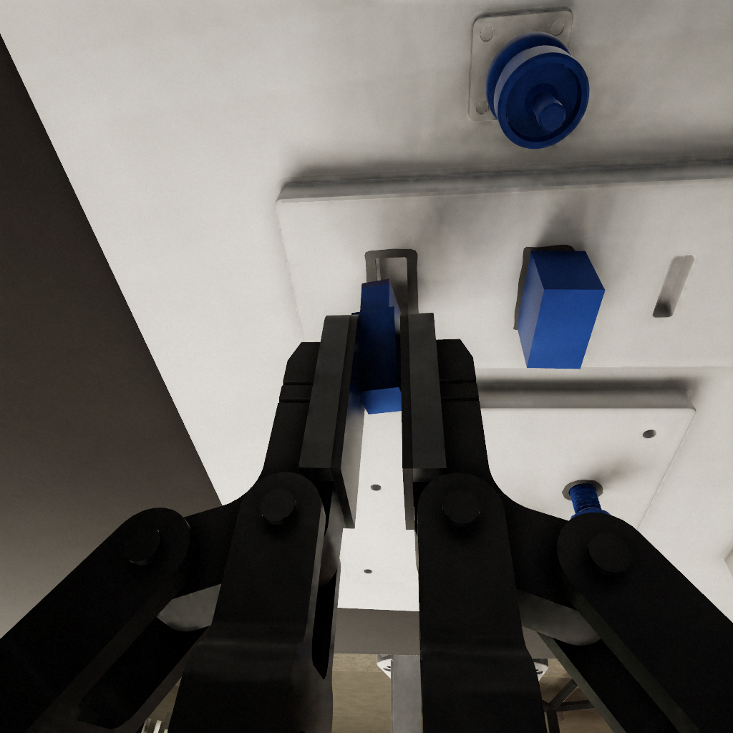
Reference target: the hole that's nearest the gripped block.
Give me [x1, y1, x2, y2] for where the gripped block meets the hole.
[260, 200, 500, 440]
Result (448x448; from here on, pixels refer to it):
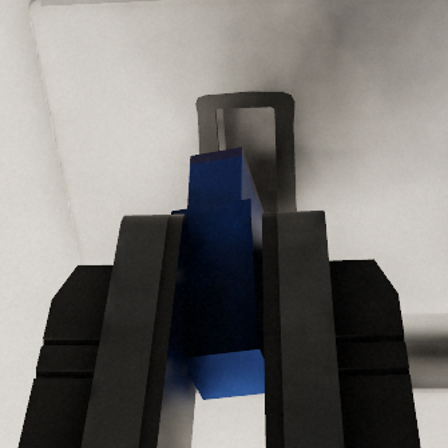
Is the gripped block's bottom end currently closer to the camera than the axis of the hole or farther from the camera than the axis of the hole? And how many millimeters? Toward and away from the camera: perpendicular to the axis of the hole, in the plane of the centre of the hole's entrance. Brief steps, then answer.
Leading end at (233, 199), hole at (248, 174)
Gap along the axis ≈ 5.6 mm
Pushed straight in, it lands at (235, 175)
Its miss has a component of 2.3 px farther from the camera
Scale that way ≈ 6.47 px/mm
Offset = 2.3 / 6.47 = 0.4 mm
=> 0.4 mm farther
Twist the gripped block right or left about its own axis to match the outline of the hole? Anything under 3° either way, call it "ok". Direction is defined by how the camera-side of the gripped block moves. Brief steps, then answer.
Across its leading end, its midline runs from (209, 203) to (258, 195)
Matched to the hole, that would run from (208, 200) to (259, 199)
So it's rolled about 10° left
=> right
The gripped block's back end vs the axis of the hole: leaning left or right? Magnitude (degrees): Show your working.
Leading end at (233, 199)
20 mm back along its center line: (231, 331)
If it were straight, that would be at (224, 303)
The difference has a component of 8.5 px right
At about 8.92 px/mm, that's 8.5 / 8.92 = 1.0 mm
Its back end leans asin(1.0 / 20) = 3° that way, so its leading end points left
=> 3° right
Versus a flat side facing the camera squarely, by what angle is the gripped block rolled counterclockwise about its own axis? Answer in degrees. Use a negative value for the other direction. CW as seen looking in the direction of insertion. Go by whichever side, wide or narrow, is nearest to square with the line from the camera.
15
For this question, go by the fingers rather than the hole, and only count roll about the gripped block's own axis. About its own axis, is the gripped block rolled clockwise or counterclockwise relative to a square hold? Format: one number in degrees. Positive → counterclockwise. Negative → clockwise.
11
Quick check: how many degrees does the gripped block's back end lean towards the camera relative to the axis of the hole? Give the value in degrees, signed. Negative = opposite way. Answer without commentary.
-14
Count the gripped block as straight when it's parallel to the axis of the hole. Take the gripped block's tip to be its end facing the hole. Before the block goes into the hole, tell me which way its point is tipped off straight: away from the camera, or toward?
Toward
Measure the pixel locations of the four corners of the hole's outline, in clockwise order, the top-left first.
(216, 108), (274, 106), (277, 233), (225, 234)
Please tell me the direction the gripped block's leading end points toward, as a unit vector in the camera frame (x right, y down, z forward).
[0.04, -0.82, 0.57]
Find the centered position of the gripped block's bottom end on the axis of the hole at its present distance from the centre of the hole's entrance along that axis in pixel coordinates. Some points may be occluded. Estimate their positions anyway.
(246, 198)
